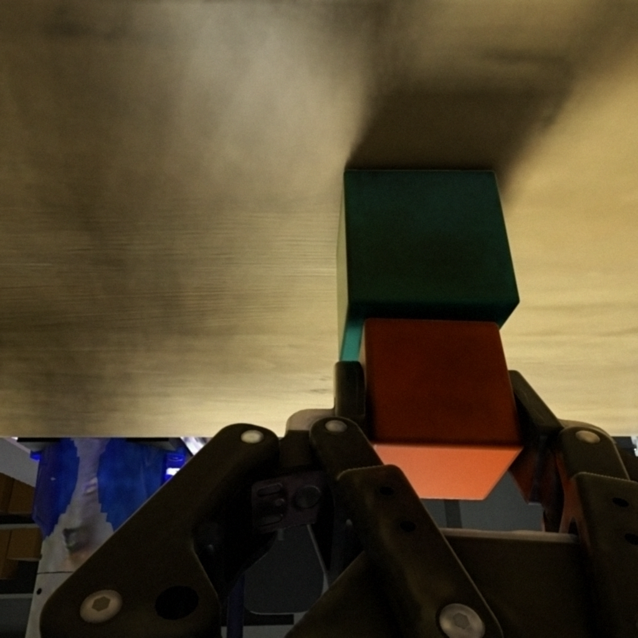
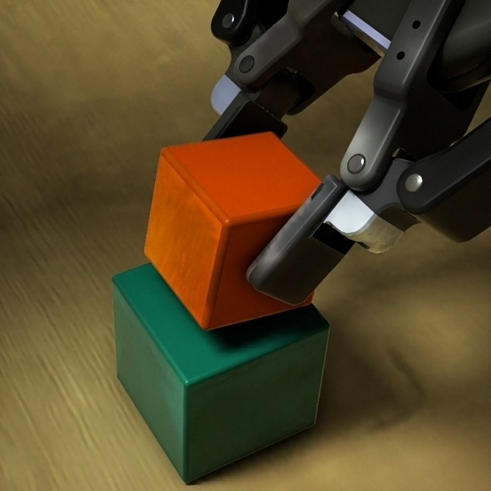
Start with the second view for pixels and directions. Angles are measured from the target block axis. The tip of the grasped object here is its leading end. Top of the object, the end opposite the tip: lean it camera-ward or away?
Camera-ward
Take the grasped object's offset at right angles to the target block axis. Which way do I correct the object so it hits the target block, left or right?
left
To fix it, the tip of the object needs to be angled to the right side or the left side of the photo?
It needs to be angled to the right side.
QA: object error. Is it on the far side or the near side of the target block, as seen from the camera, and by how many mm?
Far side, 2 mm
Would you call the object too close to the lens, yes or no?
No
